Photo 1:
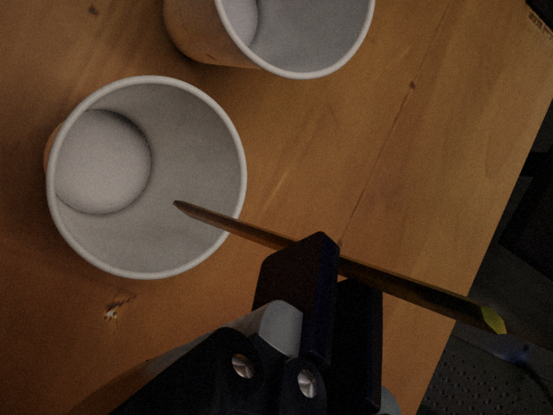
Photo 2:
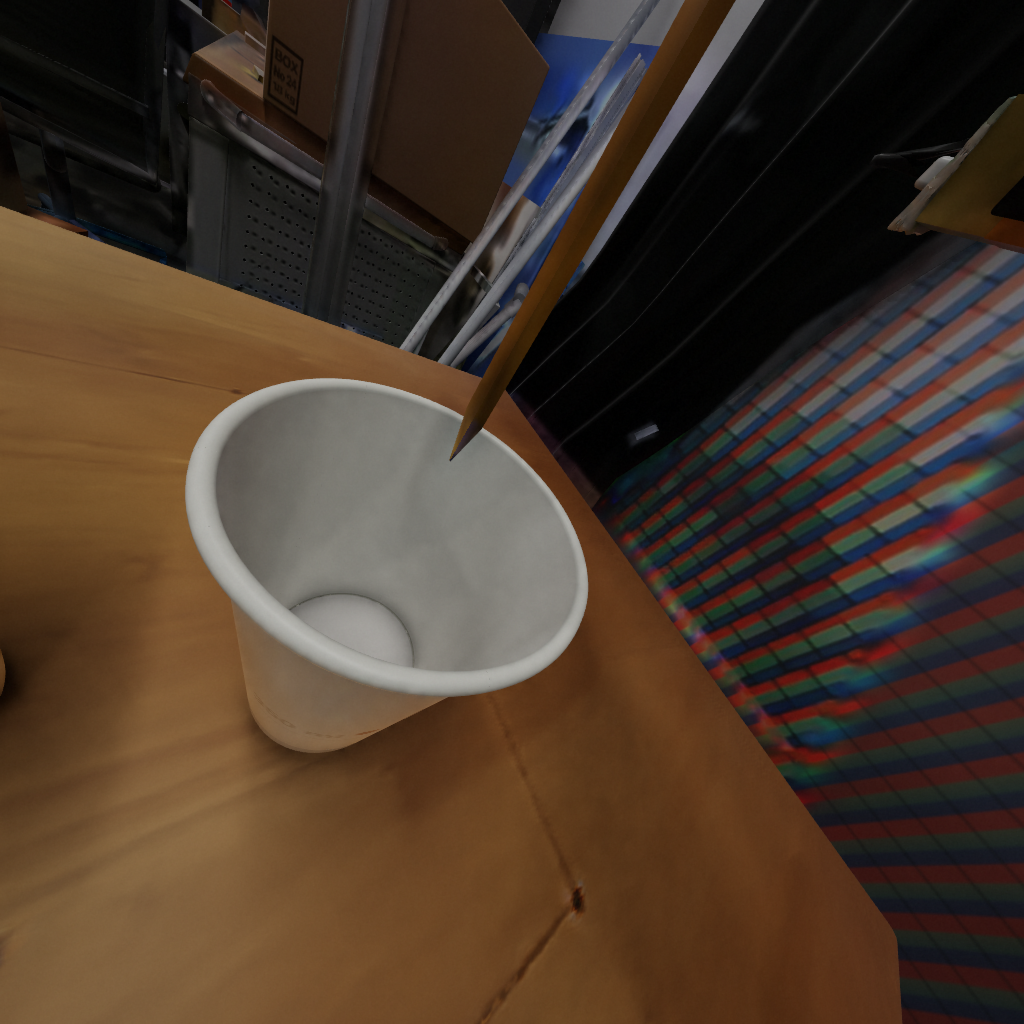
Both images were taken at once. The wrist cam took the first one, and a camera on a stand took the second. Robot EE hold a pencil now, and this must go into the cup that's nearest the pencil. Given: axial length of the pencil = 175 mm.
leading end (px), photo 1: (173,204)
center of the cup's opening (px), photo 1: (155,180)
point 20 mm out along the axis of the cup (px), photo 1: (171,185)
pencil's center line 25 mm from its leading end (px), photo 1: (194,212)
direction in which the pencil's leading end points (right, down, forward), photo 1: [-0.50, -0.13, 0.86]
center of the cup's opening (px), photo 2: (443,493)
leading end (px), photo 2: (449,460)
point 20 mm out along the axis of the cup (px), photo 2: (483,429)
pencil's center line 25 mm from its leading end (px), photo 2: (495,379)
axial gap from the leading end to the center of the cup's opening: 1.2 mm
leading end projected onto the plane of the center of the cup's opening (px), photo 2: (448,463)
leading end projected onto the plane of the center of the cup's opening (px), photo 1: (172,203)
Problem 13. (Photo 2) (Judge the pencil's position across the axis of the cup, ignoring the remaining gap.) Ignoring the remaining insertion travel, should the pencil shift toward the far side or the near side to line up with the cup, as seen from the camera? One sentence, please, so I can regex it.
It should shift toward the near side.
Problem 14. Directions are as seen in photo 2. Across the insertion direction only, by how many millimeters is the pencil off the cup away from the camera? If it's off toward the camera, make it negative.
+12.5 mm
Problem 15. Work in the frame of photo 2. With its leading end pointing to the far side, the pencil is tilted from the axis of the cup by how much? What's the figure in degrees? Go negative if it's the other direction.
0
